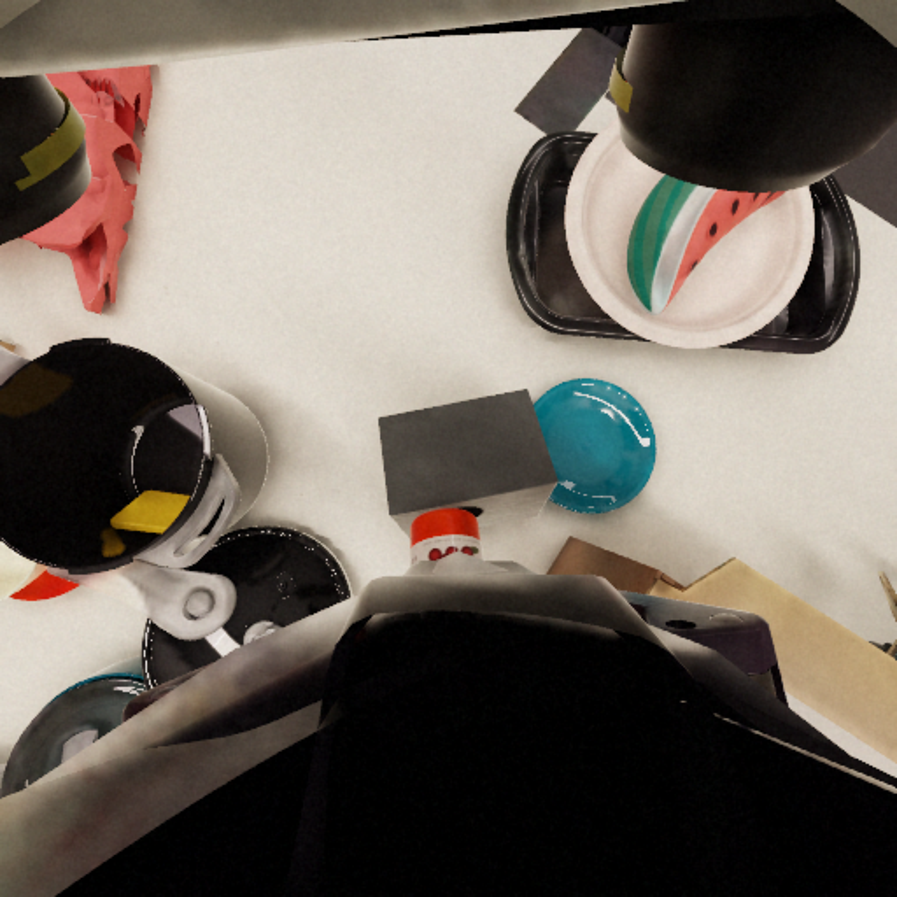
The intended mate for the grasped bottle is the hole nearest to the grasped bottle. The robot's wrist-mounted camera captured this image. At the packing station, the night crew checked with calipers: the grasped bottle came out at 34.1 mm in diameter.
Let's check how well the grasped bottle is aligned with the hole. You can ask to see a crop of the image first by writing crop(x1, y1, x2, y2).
crop(330, 430, 520, 620)
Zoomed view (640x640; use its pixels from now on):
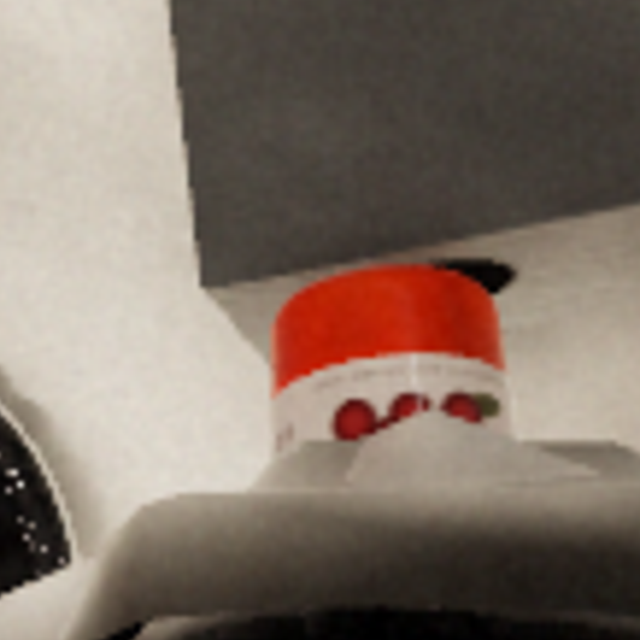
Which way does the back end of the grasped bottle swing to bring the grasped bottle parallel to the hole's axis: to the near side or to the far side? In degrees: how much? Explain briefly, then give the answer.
If it were straight, the grasped bottle would be seen about 76° from end-on
It's seen about 66° from end-on
Its back end leans 76 - 66 = 10° to the near side, so its leading end points to the far side
=> Far side, 10°
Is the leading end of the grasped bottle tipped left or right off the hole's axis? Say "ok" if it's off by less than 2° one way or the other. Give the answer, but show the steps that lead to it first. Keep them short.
Leading end at [382, 305]
10 mm back along its center line: [389, 370]
If it were straight, that would be at [394, 372]
The difference has a component of 5.1 px left
At about 6.93 px/mm, that's 5.1 / 6.93 = 0.7 mm
Its back end leans asin(0.7 / 10) = 4° that way, so its leading end points right
=> Right
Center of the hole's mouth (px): [411, 294]
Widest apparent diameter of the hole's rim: 211 px
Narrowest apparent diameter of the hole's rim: 54 px
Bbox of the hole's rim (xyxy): [307, 259, 515, 326]
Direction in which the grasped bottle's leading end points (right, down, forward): [-0.10, -0.82, 0.57]
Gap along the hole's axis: 5.7 mm
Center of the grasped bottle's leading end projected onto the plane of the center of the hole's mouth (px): [376, 268]
